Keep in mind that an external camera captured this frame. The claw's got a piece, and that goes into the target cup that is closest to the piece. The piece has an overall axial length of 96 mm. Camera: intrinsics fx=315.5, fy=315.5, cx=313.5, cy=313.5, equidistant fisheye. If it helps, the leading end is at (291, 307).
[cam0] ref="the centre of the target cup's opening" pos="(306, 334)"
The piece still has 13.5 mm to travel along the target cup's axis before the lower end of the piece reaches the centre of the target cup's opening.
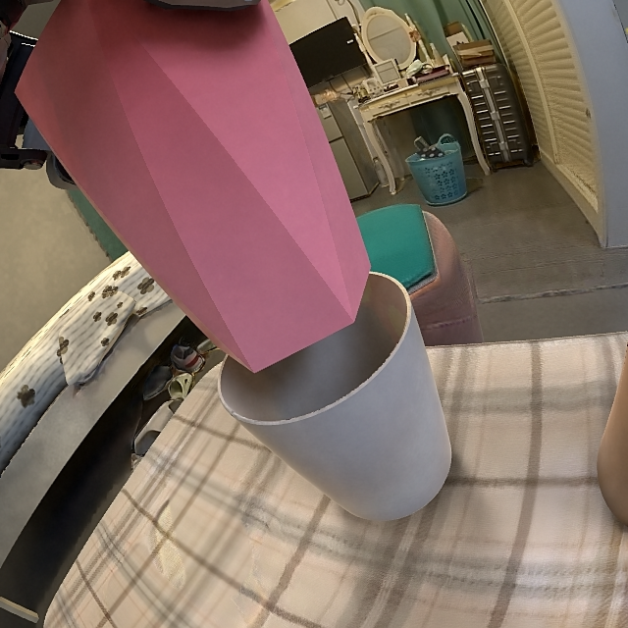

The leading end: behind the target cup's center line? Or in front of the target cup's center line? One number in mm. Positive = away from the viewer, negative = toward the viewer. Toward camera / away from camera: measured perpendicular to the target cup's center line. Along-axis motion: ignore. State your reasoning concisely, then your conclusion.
Leading end at (291, 307), target cup at (306, 334)
Gap along the axis ≈ 13.5 mm
Pushed straight in, it lands at (311, 338)
Its miss has a component of 6.1 px toward the viewer
Scale that way ≈ 1.61 px/mm
Offset = 6.1 / 1.61 = 3.8 mm
Answer: -3.8

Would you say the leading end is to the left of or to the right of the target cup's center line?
Right

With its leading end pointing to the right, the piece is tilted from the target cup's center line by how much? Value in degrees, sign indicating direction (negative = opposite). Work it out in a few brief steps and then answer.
Leading end at (291, 307)
50 mm back along its center line: (207, 160)
If it were straight, that would be at (203, 161)
The difference has a component of 3.8 px to the right
At about 3.81 px/mm, that's 3.8 / 3.81 = 1.0 mm
Its top leans asin(1.0 / 50) = 1° that way, so its leading end points to the left
Answer: -1

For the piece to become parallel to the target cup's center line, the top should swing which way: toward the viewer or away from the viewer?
Toward

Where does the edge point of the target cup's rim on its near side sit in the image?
(346, 398)

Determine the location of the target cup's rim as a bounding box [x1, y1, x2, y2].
[220, 273, 408, 422]
